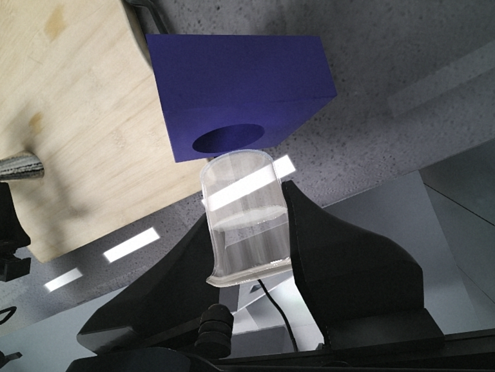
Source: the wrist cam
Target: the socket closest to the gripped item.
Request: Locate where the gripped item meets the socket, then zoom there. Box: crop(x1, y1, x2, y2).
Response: crop(100, 80, 330, 310)
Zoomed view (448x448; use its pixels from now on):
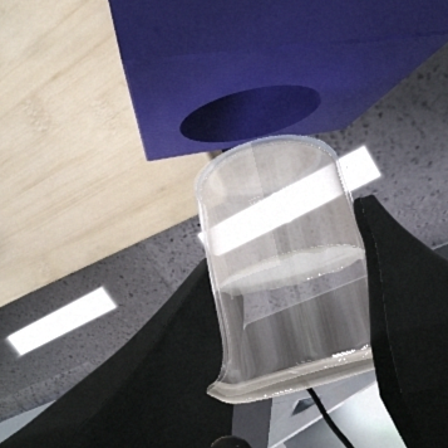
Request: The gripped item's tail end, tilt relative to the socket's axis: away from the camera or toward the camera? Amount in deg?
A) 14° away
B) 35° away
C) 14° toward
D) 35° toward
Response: C
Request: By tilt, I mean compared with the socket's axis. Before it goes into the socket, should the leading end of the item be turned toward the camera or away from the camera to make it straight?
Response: toward
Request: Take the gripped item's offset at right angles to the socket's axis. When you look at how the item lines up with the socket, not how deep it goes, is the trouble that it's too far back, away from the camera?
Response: No
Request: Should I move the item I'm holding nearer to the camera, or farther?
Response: I should move it farther.
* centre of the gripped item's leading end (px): (265, 167)
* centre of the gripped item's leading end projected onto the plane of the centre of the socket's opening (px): (252, 113)
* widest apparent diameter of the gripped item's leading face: 133 px
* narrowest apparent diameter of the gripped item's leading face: 58 px
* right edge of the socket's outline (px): (321, 101)
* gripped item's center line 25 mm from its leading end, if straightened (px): (284, 247)
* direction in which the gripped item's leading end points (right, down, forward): [-0.24, -0.91, 0.33]
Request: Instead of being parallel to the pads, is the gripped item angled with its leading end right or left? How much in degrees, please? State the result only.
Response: 0°
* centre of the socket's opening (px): (252, 117)
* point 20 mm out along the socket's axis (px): (266, 178)
